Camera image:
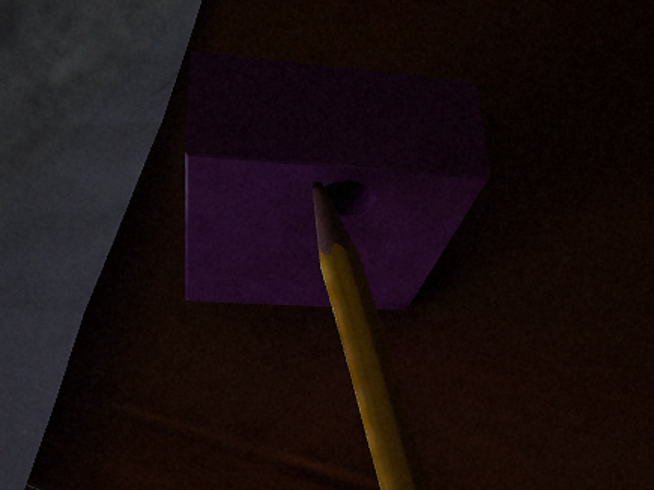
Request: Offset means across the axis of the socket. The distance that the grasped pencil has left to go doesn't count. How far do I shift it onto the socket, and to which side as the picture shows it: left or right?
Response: 5.2 mm to the right
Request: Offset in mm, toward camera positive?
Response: 8.5 mm
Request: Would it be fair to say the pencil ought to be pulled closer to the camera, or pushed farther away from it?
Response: pushed
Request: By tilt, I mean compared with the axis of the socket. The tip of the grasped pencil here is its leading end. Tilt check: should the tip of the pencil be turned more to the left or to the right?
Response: right
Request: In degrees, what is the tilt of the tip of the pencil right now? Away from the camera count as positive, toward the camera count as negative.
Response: +2.7°
